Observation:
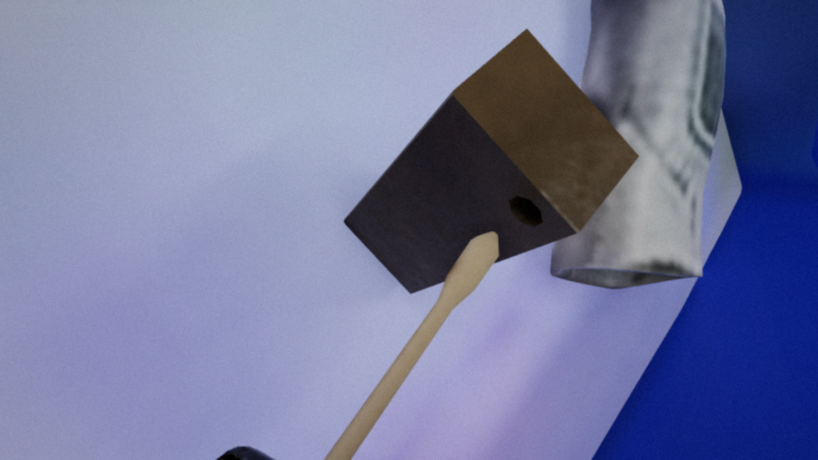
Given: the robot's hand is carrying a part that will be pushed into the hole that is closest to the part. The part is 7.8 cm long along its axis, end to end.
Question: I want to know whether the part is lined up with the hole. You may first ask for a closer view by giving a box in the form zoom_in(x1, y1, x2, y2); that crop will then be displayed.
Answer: zoom_in(340, 130, 600, 390)
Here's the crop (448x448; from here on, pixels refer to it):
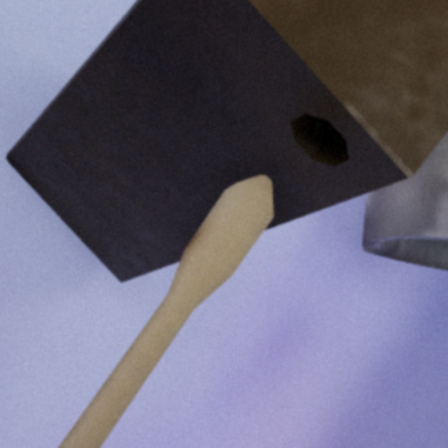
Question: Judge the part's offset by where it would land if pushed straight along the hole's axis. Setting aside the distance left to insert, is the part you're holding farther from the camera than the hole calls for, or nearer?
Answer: Farther
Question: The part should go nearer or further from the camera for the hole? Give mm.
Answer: Nearer, 5.8 mm.
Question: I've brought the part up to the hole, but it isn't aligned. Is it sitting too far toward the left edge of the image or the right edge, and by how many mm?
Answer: The left edge, 1.2 mm
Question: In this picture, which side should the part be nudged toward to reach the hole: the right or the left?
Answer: It should be nudged toward the right.
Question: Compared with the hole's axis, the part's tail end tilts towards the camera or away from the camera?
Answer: Towards
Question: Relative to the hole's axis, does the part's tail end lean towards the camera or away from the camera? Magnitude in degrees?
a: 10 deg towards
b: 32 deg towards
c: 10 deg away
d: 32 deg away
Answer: a
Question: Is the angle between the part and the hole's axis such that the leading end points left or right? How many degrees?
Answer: 6 deg left
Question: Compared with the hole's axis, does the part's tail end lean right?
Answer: Yes
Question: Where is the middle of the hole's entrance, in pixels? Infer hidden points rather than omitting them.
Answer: (319, 140)
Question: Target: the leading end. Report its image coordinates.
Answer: (264, 181)
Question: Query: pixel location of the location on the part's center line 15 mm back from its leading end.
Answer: (184, 296)
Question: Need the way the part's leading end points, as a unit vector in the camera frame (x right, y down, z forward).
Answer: [0.53, -0.62, 0.58]
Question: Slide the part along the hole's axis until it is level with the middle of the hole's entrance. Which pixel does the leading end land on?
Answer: (284, 159)
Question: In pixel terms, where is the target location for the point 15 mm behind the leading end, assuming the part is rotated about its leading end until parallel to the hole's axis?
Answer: (161, 295)
